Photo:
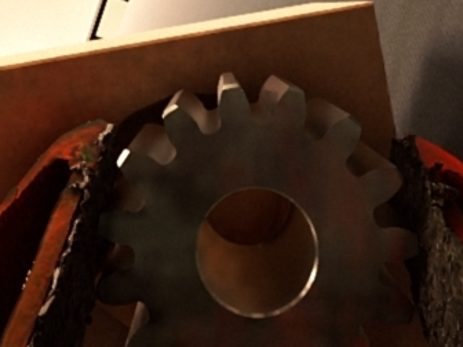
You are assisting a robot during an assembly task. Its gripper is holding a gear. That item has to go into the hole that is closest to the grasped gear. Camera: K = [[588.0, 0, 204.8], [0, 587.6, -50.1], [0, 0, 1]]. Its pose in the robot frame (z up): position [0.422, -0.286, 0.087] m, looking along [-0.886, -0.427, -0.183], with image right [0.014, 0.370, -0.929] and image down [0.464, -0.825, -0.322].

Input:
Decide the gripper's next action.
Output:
Swing the gear's back end 14 deg right and 2 deg down in the image, pivoting on its leading end. Move the gear 7.3 mm left and 4.7 mm down in the image. Then slide it straight in.
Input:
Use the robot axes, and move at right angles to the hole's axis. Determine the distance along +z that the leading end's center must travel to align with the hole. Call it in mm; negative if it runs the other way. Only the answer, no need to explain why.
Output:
5.6
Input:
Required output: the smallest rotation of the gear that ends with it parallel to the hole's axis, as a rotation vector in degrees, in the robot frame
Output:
[-8, 11, 2]
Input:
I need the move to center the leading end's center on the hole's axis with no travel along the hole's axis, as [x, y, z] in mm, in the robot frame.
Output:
[3.9, -5.4, 5.6]
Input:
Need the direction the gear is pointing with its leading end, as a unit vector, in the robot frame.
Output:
[-0.81, -0.53, -0.24]
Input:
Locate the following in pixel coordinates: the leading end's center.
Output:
[246, 197]
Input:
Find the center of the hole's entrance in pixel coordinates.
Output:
[194, 214]
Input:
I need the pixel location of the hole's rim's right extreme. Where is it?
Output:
[306, 205]
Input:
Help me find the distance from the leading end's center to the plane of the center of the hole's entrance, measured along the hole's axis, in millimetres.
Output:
7.9 mm
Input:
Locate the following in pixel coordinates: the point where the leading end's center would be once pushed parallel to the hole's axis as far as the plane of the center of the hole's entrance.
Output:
[233, 184]
